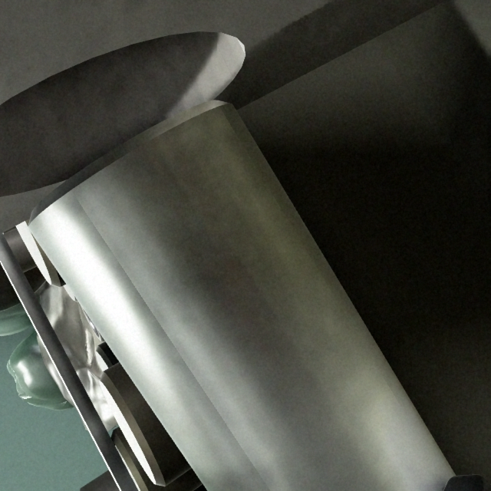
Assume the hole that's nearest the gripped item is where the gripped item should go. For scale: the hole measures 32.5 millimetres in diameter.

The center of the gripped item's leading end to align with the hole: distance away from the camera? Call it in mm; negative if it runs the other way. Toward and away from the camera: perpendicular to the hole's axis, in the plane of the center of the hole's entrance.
-10
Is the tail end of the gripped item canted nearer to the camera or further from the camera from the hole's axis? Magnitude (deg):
further, 5 degrees
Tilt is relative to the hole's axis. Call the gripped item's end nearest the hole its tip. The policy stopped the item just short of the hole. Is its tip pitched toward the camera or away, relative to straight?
Its tip is pitched toward the camera.
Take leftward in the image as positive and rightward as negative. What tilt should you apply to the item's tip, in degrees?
-6°
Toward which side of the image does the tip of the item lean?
Left
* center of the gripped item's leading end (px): (128, 158)
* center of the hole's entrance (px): (102, 126)
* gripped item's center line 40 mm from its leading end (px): (298, 423)
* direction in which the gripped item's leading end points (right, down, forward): [-0.52, -0.84, -0.13]
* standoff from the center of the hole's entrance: 2 mm
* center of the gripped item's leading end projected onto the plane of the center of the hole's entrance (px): (121, 144)
